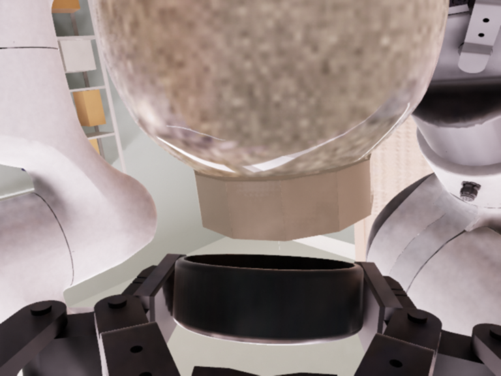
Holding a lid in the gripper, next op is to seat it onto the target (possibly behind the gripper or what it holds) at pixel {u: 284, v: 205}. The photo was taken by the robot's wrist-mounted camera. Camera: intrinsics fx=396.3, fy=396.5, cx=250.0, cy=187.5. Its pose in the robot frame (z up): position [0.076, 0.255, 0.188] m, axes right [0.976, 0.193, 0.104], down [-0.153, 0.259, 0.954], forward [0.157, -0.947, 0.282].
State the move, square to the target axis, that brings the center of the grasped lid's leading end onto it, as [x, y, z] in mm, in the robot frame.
[7.1, 2.5, 0.0]
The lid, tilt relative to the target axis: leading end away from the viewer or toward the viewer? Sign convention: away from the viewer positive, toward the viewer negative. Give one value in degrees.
23
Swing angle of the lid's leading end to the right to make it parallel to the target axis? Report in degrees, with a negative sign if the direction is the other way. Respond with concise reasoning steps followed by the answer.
Leading end at [268, 260]
20 mm back along its center line: [266, 318]
If it were straight, that would be at [273, 309]
The difference has a component of 6.8 px to the left
At about 2.76 px/mm, that's 6.8 / 2.76 = 2.5 mm
Its tail end leans asin(2.5 / 20) = 7° that way, so its leading end points to the right
Answer: -7
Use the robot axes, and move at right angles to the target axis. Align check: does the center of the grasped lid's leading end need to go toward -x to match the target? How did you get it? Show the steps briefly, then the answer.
Move to the right ≈ 7.5 mm, along [0.98, 0.22, 0.00]
Move away from the viewer ≈ -0.9 mm, along [0.22, -0.98, 0.00]
x: 7.5 × 0.98 + -0.9 × 0.22 = 7.2 mm
Answer: No
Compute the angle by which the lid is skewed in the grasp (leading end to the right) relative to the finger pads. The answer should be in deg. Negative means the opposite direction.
0
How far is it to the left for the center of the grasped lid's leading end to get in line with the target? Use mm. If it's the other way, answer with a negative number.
-7.5
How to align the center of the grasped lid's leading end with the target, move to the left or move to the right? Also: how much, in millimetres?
Right, 7.5 mm
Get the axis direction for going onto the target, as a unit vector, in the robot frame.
[0.00, 0.00, -1.00]
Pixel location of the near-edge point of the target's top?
[291, 240]
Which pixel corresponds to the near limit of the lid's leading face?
[272, 270]
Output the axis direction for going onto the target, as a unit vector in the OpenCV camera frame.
[-0.10, -0.95, -0.28]
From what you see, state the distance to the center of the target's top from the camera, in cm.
13.5 cm
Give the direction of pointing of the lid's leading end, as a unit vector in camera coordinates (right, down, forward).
[0.04, -0.99, 0.10]
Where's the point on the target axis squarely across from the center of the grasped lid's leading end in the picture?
[289, 259]
